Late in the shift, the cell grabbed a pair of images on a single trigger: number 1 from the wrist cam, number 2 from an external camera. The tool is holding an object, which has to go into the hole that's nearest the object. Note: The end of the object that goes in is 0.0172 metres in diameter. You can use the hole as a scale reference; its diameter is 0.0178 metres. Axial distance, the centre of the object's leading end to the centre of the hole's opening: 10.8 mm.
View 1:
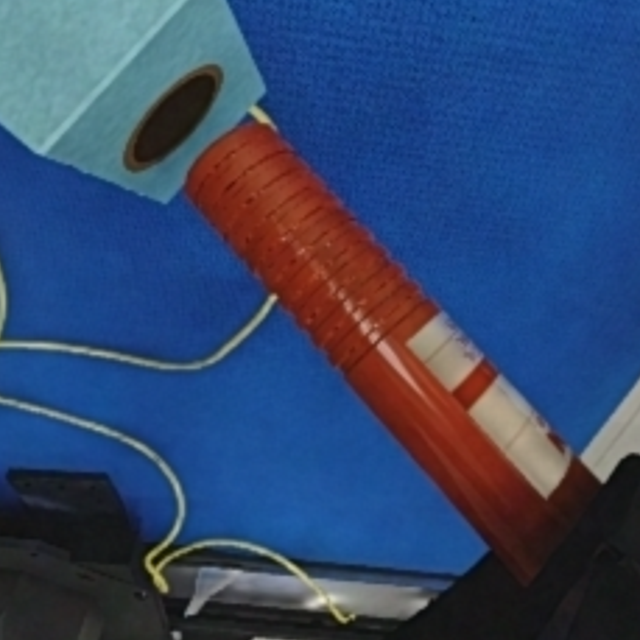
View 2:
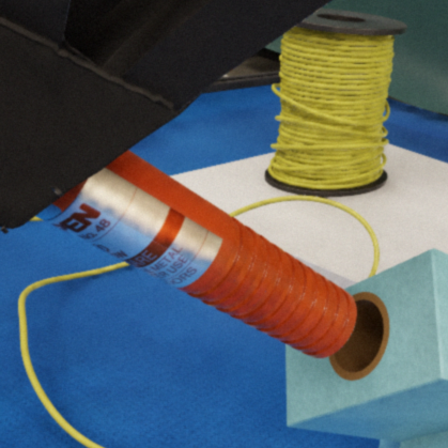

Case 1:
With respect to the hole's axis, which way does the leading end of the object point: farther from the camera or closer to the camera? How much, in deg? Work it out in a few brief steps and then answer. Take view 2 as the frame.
If it were straight, the object would be seen about 51° from end-on
It's seen about 48° from end-on
Its rear end leans 51 - 48 = 3° closer to the camera, so its leading end points farther from the camera
=> Farther, 3°
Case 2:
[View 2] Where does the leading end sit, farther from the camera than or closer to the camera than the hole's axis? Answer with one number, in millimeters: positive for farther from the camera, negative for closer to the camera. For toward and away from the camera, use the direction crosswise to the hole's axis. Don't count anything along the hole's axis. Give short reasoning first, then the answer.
View 2: leading end at [330, 325], hole at [357, 335]
View 1: leading end at [226, 158], hole at [175, 119]
Let g be the gap along the axis, d the offset away from view 2's camera, and s the offset downward in view 2
s ≈ -0.8 mm
In view 2 it looks 6.6 mm out along the axis: 0.75 g + 0.66 d = 6.6
In view 1 it looks 9.3 mm out along the axis: 0.94 g + 0.3 d + 0.15 s = 9.3
Solving: g = 10.7 mm, d = -2.2 mm
=> -2.2
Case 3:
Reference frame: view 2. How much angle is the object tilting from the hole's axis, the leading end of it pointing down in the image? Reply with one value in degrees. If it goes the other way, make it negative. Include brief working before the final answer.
Leading end at [330, 325]
50 mm back along its center line: [143, 217]
If it were straight, that would be at [116, 265]
The difference has a component of 53.8 px up in the image
At about 5.68 px/mm, that's 53.8 / 5.68 = 9.5 mm
Its rear end leans asin(9.5 / 50) = 11° that way, so its leading end points down in the image
=> 11
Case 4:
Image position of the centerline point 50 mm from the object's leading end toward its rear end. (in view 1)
[452, 409]
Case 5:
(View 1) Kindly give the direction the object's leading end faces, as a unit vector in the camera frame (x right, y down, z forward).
[-0.67, -0.72, 0.18]
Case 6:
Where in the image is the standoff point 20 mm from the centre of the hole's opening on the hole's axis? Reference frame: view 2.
[290, 317]
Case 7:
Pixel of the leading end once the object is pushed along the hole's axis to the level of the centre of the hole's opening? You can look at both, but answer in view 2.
[364, 334]
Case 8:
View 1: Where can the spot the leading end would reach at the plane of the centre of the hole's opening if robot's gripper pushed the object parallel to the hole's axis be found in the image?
[173, 113]
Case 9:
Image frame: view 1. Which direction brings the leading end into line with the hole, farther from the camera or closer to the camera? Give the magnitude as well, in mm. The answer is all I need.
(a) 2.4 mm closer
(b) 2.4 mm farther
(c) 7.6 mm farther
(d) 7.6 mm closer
b
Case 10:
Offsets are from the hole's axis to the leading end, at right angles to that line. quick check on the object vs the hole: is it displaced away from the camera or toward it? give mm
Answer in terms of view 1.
toward the camera, 2.4 mm
